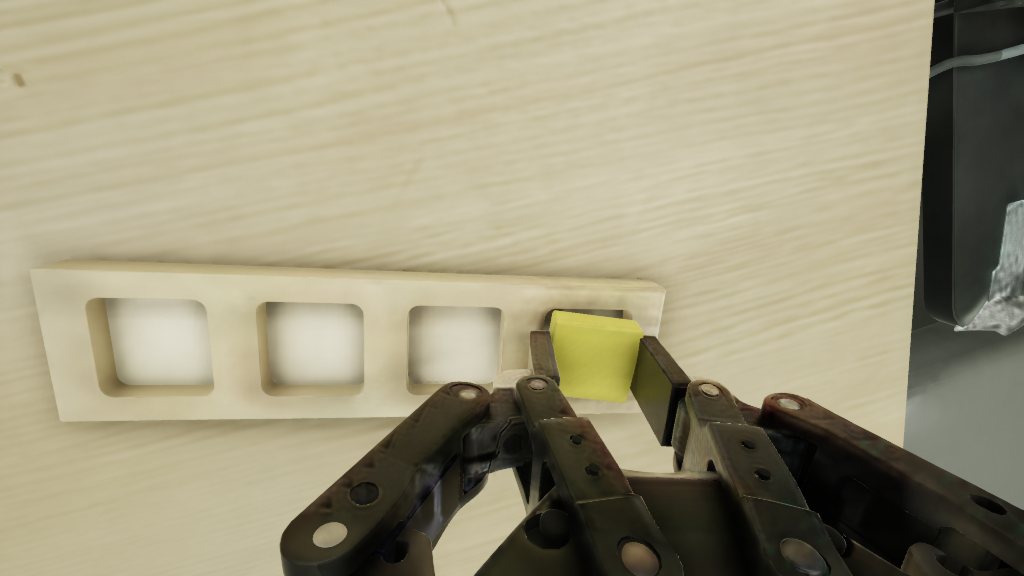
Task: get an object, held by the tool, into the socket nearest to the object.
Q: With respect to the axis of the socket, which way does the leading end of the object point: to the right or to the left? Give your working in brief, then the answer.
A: Leading end at (586, 350)
10 mm back along its center line: (592, 363)
If it were straight, that would be at (595, 361)
The difference has a component of 3.4 px to the left
At about 2.7 px/mm, that's 3.4 / 2.7 = 1.3 mm
Its back end leans asin(1.3 / 10) = 7° that way, so its leading end points to the right
Answer: Right
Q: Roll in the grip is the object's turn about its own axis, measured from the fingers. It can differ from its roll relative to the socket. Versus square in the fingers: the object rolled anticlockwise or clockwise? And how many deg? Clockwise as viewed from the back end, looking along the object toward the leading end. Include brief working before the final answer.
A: Across its leading end, its midline runs from (545, 345) to (627, 355)
Square in the fingers, that would run from (545, 349) to (628, 351)
So it's rolled about 6° clockwise
Answer: Clockwise, 6°
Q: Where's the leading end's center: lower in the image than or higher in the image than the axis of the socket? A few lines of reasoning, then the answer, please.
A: Leading end at (586, 350), socket at (585, 352)
Gap along the axis ≈ 5.8 mm
Pushed straight in, it lands at (582, 344)
Its miss has a component of 8.6 px toward the top of the picture
Scale that way ≈ 2.37 px/mm
Offset = 8.6 / 2.37 = 3.6 mm
Answer: Higher
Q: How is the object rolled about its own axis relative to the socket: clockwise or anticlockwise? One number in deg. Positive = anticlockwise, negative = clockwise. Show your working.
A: Across its leading end, its midline runs from (545, 345) to (627, 355)
Matched to the socket, that would run from (545, 347) to (628, 352)
So it's rolled about 4° clockwise
Answer: -4
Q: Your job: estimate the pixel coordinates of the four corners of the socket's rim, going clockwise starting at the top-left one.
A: (545, 307), (634, 310), (621, 393), (536, 394)
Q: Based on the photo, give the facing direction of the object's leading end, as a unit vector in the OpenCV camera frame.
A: [-0.03, -0.32, 0.95]
